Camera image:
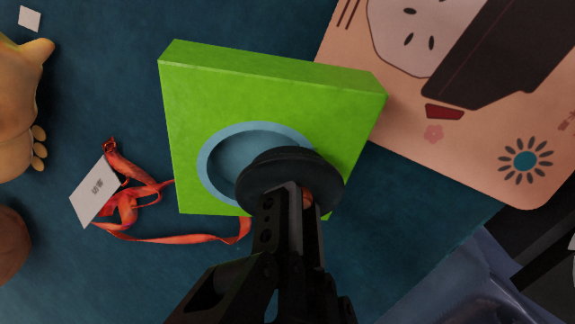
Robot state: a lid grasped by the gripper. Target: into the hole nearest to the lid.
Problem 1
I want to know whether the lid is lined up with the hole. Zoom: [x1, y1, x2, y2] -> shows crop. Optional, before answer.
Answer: [150, 30, 410, 290]
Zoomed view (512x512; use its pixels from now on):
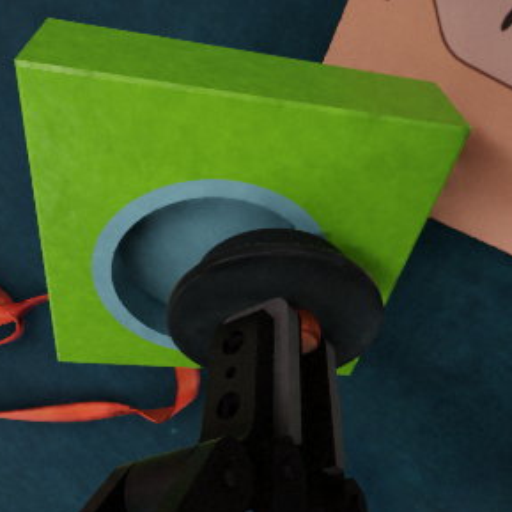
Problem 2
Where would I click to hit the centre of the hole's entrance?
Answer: [215, 280]
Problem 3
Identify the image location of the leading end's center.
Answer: [273, 285]
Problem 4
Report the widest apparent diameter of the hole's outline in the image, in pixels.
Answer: 204 px
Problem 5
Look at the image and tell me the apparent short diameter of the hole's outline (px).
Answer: 146 px
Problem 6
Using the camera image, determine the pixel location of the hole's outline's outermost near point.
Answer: [206, 197]
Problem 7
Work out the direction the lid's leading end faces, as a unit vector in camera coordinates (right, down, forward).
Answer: [-0.03, -0.72, 0.69]
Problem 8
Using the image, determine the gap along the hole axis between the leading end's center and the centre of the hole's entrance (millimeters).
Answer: 4.4 mm
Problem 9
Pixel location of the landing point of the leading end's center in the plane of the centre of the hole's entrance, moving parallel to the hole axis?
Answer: [272, 275]
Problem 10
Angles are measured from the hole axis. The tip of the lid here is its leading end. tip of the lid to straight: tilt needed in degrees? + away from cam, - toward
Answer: +4°
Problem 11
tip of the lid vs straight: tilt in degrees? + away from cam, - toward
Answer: -4°
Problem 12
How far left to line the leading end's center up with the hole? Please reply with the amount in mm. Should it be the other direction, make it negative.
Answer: 17.9
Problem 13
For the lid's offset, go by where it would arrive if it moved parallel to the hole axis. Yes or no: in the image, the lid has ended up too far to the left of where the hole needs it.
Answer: No
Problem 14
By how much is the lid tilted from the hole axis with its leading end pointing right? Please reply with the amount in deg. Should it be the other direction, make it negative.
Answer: 3
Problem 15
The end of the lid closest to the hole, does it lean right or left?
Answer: It leans right.
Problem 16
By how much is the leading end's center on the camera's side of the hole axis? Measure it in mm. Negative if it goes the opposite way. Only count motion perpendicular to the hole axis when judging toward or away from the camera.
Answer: 0.5
